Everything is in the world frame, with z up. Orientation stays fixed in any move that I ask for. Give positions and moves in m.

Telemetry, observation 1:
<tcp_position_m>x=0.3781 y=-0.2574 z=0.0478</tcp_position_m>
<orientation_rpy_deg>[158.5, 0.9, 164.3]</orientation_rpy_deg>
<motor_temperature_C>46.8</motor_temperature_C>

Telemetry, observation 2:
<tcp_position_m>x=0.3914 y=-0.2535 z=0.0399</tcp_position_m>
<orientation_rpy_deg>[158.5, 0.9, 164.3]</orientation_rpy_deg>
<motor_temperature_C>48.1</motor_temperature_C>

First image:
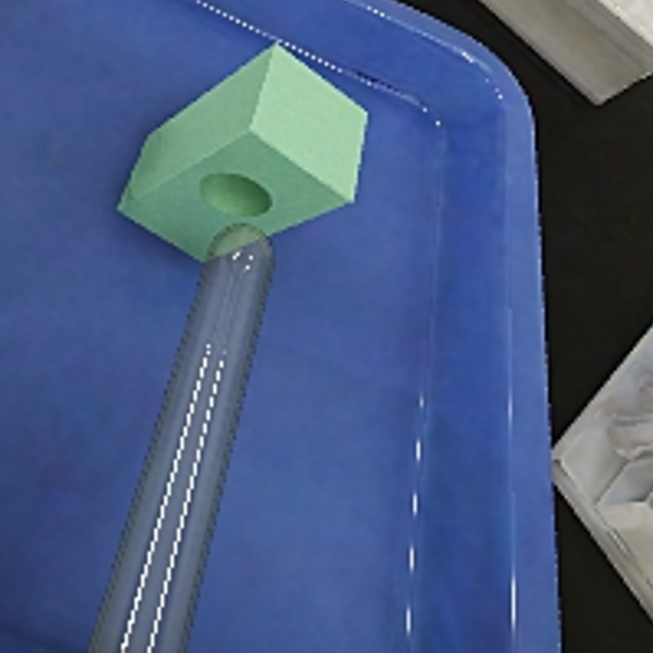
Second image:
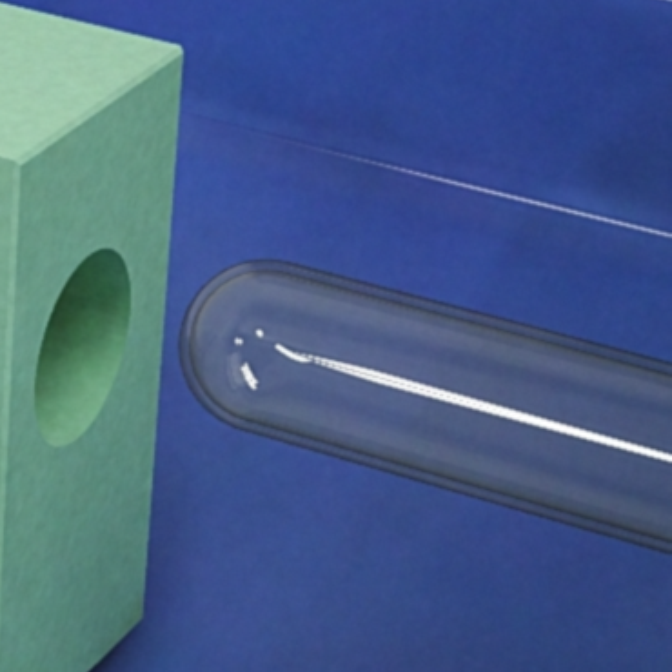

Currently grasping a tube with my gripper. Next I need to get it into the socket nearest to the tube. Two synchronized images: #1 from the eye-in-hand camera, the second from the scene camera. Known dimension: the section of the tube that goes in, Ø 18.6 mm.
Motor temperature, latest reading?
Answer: 48.1 C
